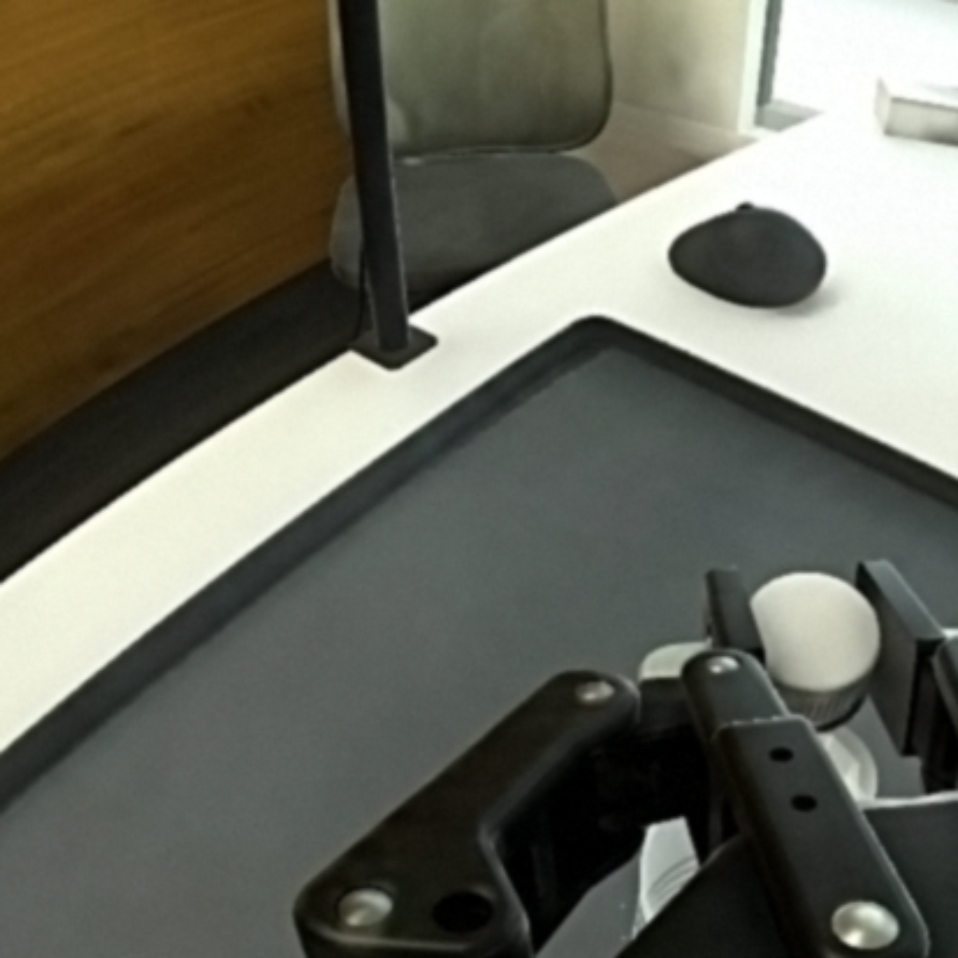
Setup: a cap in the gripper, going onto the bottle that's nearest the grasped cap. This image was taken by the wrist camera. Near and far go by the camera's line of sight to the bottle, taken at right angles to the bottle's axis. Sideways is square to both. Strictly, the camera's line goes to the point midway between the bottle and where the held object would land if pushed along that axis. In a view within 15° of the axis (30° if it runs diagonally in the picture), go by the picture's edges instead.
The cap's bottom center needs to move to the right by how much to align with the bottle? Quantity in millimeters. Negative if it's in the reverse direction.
8.3
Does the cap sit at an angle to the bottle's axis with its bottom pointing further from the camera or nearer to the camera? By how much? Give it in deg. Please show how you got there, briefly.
Bottom at [800, 672]
10 mm back along its center line: [807, 646]
If it were straight, that would be at [809, 640]
The difference has a component of 5.7 px nearer to the camera
At about 4.19 px/mm, that's 5.7 / 4.19 = 1.4 mm
Its rear end leans asin(1.4 / 10) = 8° that way, so its bottom points further from the camera
Answer: Further, 8°
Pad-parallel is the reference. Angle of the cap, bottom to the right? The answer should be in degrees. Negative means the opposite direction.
0
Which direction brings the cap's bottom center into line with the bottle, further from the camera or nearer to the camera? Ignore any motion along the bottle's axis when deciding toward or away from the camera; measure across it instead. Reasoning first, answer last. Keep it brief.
Bottom at [800, 672], bottle at [809, 774]
Gap along the axis ≈ 13.5 mm
Pushed straight on, it lands at [788, 710]
Its miss has a component of 52.9 px further from the camera
Scale that way ≈ 4.15 px/mm
Offset = 52.9 / 4.15 = 12.7 mm
Answer: Nearer
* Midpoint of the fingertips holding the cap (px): [795, 609]
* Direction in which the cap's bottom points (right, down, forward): [0.01, 0.60, 0.80]
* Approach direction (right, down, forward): [-0.04, 0.70, 0.71]
